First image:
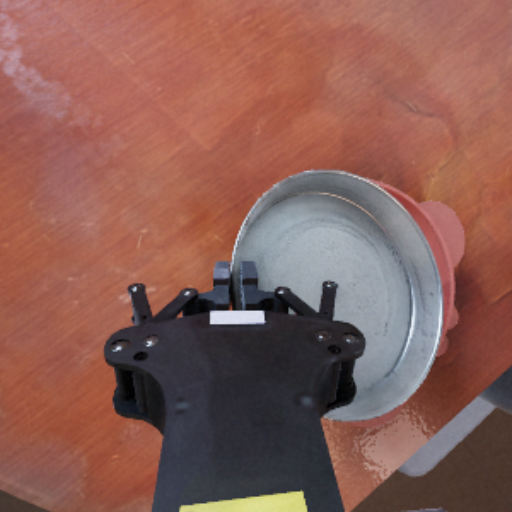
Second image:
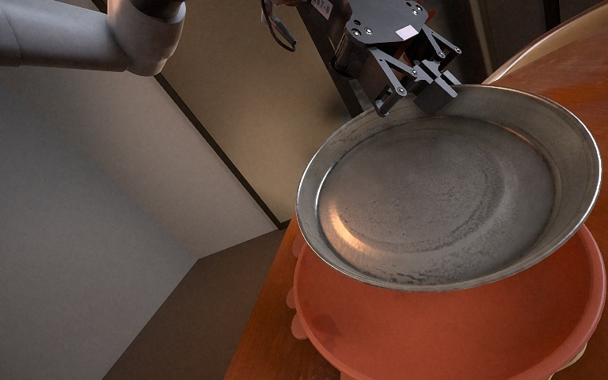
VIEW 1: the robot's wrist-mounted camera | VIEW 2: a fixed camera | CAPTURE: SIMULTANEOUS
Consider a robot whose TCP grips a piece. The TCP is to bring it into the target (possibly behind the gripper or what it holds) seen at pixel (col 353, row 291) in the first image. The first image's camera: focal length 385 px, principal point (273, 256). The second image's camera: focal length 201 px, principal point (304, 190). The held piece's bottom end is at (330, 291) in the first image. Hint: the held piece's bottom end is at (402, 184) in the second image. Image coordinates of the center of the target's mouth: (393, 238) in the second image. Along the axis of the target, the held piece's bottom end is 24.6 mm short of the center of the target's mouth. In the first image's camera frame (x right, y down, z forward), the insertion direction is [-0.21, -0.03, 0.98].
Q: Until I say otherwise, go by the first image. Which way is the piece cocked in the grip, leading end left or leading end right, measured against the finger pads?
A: left
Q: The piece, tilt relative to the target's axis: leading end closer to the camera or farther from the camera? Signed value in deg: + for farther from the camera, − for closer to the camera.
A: -8
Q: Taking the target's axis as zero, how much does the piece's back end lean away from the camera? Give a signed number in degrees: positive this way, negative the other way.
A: 8
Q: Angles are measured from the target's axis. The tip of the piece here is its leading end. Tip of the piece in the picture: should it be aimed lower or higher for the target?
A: higher
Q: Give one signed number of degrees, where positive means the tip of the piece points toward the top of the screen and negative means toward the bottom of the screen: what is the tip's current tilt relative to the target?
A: -17
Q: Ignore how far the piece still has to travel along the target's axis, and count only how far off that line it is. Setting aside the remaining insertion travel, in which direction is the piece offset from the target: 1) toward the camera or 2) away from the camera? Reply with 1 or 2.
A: 1
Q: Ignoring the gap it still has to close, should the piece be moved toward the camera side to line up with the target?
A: No
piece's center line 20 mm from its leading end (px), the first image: (349, 287)
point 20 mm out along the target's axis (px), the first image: (366, 295)
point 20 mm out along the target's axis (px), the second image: (380, 216)
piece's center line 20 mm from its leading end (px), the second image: (395, 163)
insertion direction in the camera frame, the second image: [0.53, 0.77, 0.35]
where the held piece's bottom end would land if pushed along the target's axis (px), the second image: (415, 212)
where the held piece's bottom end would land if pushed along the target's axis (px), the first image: (317, 287)
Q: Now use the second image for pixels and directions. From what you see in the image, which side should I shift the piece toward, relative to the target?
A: The left
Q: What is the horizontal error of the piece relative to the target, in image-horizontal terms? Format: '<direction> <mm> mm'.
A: right 20.0 mm
